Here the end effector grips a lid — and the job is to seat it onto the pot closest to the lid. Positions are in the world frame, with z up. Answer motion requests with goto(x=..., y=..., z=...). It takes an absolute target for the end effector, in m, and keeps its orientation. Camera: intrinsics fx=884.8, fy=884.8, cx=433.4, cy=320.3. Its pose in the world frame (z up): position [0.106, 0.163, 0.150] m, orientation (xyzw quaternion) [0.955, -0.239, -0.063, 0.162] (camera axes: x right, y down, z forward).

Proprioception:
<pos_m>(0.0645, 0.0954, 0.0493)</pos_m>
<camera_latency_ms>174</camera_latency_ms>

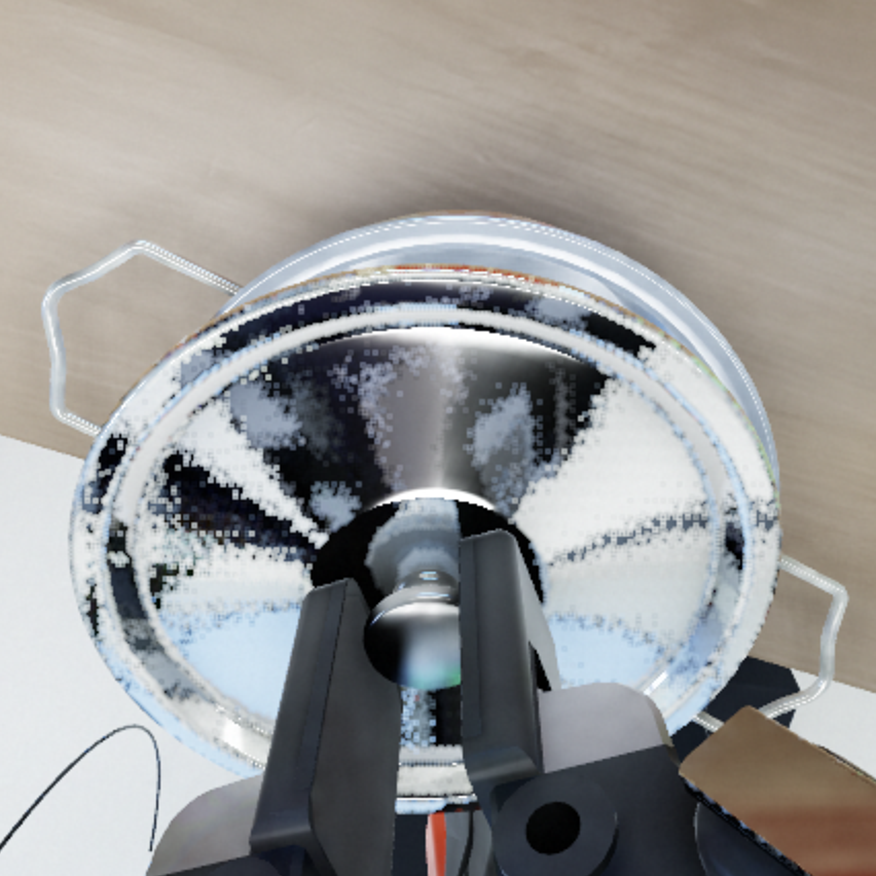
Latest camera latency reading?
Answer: 174 ms

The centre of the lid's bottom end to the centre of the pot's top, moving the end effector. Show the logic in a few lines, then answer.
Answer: Now at (0.0645, 0.0954, 0.0493)
Move by (0.0036, -0.0019, -0.0122)
x: 0.0645 + 0.0036 = 0.0681
y: 0.0954 - 0.0019 = 0.0935
z: 0.0493 - 0.0122 = 0.0371
So: goto(x=0.0681, y=0.0935, z=0.0371)
